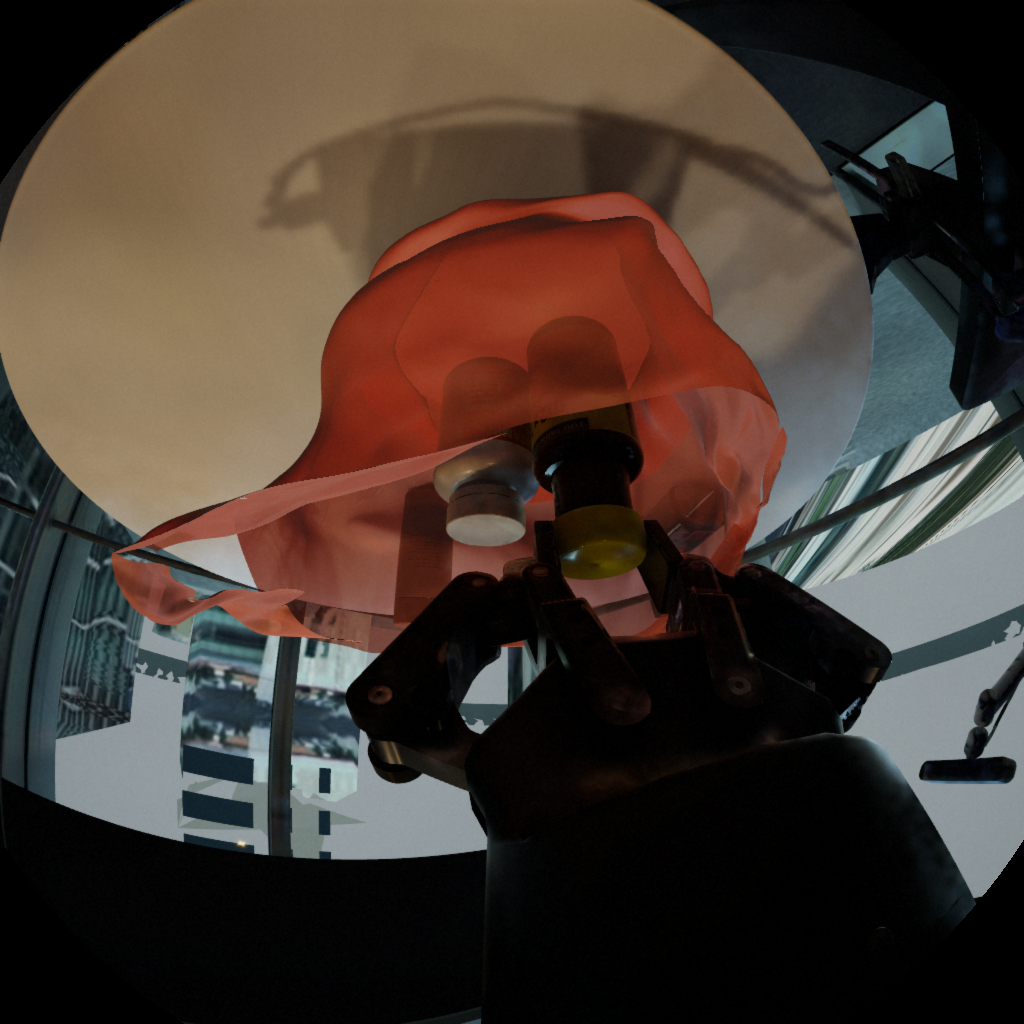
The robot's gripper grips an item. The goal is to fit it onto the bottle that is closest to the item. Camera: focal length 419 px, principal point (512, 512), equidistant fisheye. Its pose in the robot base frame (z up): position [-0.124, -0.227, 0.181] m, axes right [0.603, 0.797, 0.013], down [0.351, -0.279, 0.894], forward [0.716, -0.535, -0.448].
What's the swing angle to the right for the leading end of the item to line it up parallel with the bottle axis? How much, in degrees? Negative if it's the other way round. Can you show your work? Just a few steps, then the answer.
Leading end at (595, 530)
10 mm back along its center line: (597, 552)
If it were straight, that would be at (597, 553)
The difference has a component of 0.7 px to the right
At about 2.5 px/mm, that's 0.7 / 2.5 = 0.3 mm
Its back end leans asin(0.3 / 10) = 2° that way, so its leading end points to the left
Answer: 2
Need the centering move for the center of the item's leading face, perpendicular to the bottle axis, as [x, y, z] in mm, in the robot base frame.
[0.2, 0.3, 0.0]
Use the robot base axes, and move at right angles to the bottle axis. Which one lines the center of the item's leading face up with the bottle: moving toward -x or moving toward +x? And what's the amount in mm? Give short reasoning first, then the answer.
Move to the right ≈ 0.4 mm, along [0.41, 0.91, 0.00]
Move further from the camera ≈ 0.1 mm, along [0.91, -0.41, 0.00]
x: 0.4 × 0.41 + 0.1 × 0.91 = 0.3 mm
Answer: +x, 0.3 mm
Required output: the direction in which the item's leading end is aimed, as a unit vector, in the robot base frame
[0.05, -0.05, -1.00]
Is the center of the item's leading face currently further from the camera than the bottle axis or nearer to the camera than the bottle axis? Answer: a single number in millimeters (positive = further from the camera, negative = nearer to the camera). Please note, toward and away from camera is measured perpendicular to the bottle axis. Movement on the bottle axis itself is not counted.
-0.1
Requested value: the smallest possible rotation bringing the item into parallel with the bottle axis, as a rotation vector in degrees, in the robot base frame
[3, 3, 0]
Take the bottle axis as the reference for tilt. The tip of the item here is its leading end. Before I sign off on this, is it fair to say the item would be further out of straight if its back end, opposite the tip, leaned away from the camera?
No
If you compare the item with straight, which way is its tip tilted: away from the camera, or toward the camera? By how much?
Away from the camera, 4 degrees
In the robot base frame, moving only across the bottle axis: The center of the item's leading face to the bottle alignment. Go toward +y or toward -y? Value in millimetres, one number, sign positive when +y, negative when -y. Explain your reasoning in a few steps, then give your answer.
Move to the right ≈ 0.4 mm, along [0.41, 0.91, 0.00]
Move further from the camera ≈ 0.1 mm, along [0.91, -0.41, 0.00]
y: 0.4 × 0.91 + 0.1 × -0.41 = 0.3 mm
Answer: 0.3
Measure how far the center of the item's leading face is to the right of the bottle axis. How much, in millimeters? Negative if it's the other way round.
-0.4
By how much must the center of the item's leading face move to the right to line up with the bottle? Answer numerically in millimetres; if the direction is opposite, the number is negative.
0.4
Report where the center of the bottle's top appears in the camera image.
(595, 521)
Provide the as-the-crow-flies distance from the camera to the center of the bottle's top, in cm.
17.4 cm
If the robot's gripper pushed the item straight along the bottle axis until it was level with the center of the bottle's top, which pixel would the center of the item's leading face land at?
(594, 521)
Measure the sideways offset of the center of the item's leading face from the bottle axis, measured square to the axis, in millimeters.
0.4 mm
